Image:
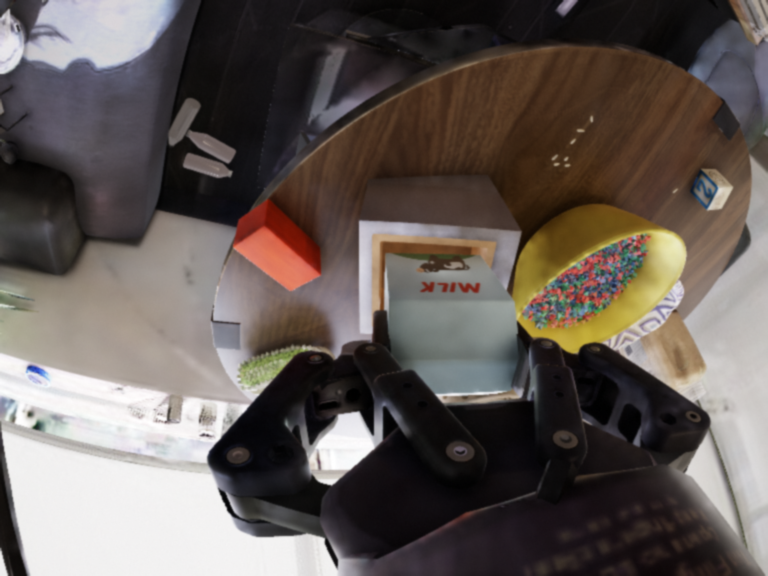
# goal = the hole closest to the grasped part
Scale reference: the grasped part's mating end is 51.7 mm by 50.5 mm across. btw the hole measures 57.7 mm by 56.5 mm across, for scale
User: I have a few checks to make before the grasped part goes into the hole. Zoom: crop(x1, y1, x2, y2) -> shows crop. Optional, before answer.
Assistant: crop(310, 230, 580, 500)
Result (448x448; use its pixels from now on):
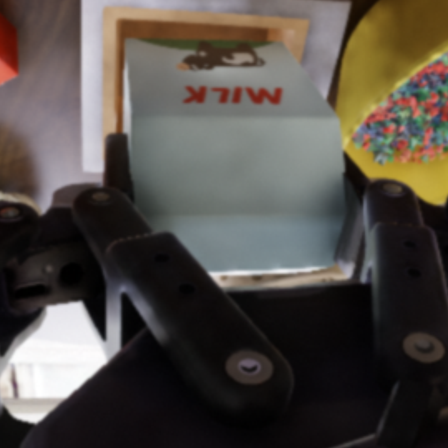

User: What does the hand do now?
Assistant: Tilt the grasped part's rear end 5 degrees left and 10 degrees away from the camera, pivoting on its leading end. Then guide it straight in.

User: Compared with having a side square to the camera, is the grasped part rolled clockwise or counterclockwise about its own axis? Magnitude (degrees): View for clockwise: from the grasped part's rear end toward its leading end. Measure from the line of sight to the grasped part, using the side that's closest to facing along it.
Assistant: Clockwise, 19 degrees
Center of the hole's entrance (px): (198, 95)
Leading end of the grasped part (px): (200, 109)
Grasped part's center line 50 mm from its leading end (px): (225, 196)
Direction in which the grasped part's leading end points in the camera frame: [-0.02, -0.43, 0.90]
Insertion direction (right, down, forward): [0.05, -0.60, 0.80]
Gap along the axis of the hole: 7 mm
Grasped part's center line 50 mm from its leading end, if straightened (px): (209, 223)
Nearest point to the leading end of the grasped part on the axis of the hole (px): (199, 107)
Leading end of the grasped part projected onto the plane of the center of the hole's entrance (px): (199, 97)
